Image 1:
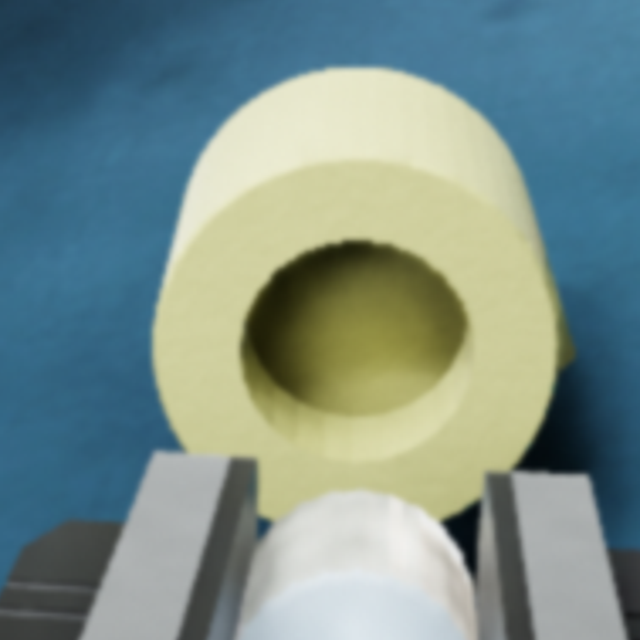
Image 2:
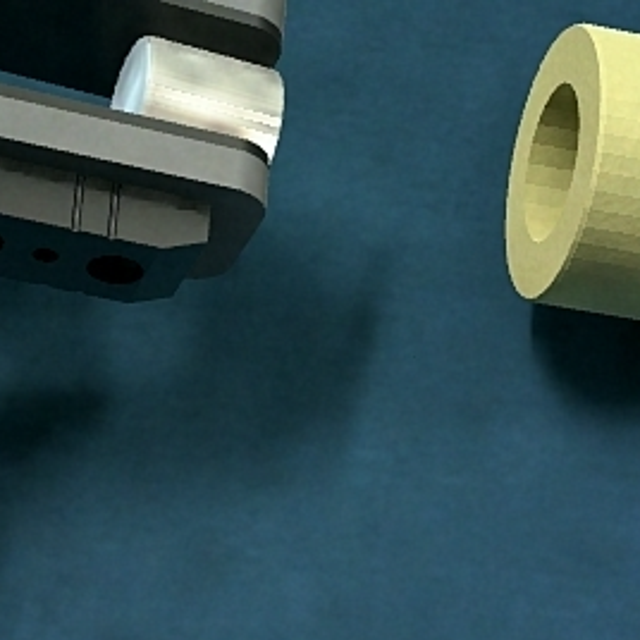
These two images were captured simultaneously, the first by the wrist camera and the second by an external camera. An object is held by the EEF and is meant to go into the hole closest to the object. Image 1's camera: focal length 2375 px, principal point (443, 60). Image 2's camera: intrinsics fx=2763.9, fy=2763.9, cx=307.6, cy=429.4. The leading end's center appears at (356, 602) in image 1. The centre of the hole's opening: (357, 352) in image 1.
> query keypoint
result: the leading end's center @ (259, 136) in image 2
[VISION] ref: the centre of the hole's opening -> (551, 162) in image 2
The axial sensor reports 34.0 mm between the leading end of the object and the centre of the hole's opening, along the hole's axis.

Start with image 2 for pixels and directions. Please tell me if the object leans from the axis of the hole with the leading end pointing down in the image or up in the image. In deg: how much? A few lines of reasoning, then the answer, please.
Leading end at (259, 136)
10 mm back along its center line: (178, 115)
If it were straight, that would be at (175, 121)
The difference has a component of 7.0 px up in the image
At about 8.72 px/mm, that's 7.0 / 8.72 = 0.8 mm
Its rear end leans asin(0.8 / 10) = 5° that way, so its leading end points down in the image
=> 5° down

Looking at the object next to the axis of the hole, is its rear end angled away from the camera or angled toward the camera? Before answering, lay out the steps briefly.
If it were straight, the object would be seen about 79° from end-on
It's seen about 74° from end-on
Its rear end leans 79 - 74 = 5° toward the camera, so its leading end points away from the camera
=> toward

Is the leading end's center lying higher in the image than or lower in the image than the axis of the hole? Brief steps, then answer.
Leading end at (259, 136), hole at (551, 162)
Gap along the axis ≈ 34.0 mm
Pushed straight in, it lands at (535, 186)
Its miss has a component of 26.3 px down in the image
Scale that way ≈ 8.51 px/mm
Offset = 26.3 / 8.51 = 3.1 mm
=> lower

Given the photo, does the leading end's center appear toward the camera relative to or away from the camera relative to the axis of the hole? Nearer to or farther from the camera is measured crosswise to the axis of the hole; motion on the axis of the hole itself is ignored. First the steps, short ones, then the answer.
Image 2: leading end at (259, 136), hole at (551, 162)
Image 1: leading end at (356, 602), hole at (357, 352)
Let g be the gap along the axis, d the offset away from image 2's camera, and s the offset downward in image 2
s ≈ 3.1 mm
In image 2 it looks 33.8 mm out along the axis: 0.96 g + 0.29 d = 33.8
In image 1 it looks 16.7 mm out along the axis: 0.34 g + 0.77 d + 0.54 s = 16.7
Solving: g = 33.8 mm, d = 4.6 mm
=> away

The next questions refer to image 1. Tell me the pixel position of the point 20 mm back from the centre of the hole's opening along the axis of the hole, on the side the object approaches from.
(357, 447)

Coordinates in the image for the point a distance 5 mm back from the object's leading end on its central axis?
(355, 628)

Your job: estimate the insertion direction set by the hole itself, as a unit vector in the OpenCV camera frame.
[-0.03, -0.23, 0.97]

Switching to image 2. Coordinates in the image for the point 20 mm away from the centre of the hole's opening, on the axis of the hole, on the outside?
(388, 132)

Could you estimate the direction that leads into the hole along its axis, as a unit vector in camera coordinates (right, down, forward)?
[0.96, 0.15, 0.22]

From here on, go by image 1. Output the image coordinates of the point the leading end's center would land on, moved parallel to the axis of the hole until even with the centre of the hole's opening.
(356, 415)

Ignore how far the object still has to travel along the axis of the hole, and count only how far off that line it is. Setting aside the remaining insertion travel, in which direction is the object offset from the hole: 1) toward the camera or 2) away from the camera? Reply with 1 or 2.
2

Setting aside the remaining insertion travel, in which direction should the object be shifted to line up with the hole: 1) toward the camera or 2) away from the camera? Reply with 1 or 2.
1
